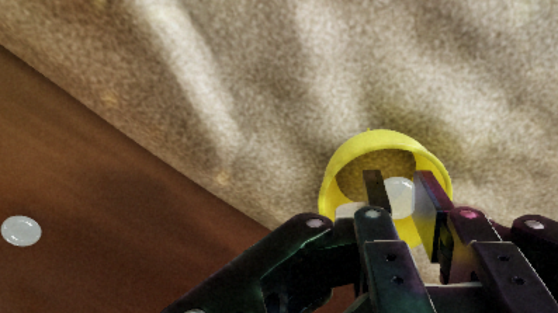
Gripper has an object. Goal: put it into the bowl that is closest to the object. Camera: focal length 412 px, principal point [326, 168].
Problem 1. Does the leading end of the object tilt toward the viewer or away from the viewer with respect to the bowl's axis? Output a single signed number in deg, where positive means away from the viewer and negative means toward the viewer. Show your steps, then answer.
Leading end at [394, 194]
10 mm back along its center line: [399, 205]
If it were straight, that would be at [399, 208]
The difference has a component of 2.8 px toward the viewer
At about 2.01 px/mm, that's 2.8 / 2.01 = 1.4 mm
Its rear end leans asin(1.4 / 10) = 8° that way, so its leading end points away from the viewer
Final answer: 8

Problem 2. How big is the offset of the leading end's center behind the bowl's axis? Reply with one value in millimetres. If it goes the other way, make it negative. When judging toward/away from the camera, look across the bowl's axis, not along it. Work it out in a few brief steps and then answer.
Leading end at [394, 194], bowl at [385, 204]
Gap along the axis ≈ 2.5 mm
Pushed straight in, it lands at [393, 191]
Its miss has a component of 9.5 px toward the viewer
Scale that way ≈ 1.89 px/mm
Offset = 9.5 / 1.89 = 5.0 mm
Final answer: -5.0

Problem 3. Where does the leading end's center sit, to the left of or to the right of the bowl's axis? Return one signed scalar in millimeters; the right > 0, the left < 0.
5.0

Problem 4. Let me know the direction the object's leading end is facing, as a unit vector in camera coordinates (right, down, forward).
[-0.01, -0.36, 0.93]
